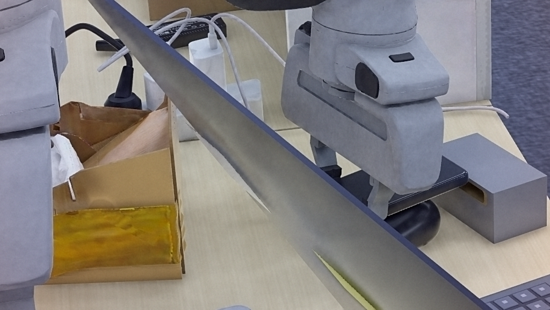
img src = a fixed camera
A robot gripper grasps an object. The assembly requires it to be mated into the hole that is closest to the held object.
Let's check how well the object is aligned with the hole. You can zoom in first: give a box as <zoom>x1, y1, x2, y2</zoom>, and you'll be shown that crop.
<zoom>320, 30, 530, 240</zoom>
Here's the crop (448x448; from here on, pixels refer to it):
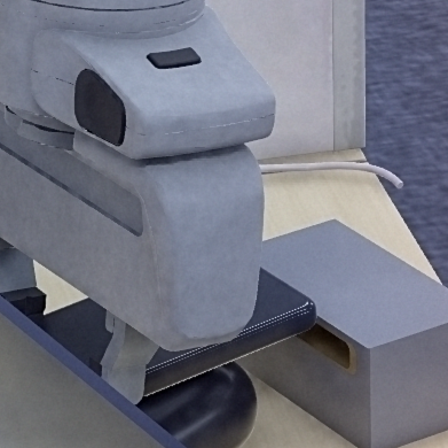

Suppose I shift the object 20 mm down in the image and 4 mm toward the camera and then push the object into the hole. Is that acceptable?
Not yet. Tilt the object's tail end 3.8° up in the image, pivoting on its leading end. Then make that move, and guide it straight in.

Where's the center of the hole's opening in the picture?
(299, 324)

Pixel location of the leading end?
(274, 282)

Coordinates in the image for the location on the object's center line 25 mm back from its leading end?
(225, 302)

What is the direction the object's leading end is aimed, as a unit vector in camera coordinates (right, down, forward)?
[0.86, -0.33, 0.40]

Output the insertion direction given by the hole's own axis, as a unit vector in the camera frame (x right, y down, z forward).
[0.88, -0.26, 0.40]

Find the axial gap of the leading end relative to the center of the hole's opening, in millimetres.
3

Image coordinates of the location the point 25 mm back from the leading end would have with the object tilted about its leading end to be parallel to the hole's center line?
(224, 298)

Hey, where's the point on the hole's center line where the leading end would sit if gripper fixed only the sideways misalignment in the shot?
(293, 326)

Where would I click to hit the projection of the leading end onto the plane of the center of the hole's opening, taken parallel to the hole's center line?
(280, 280)
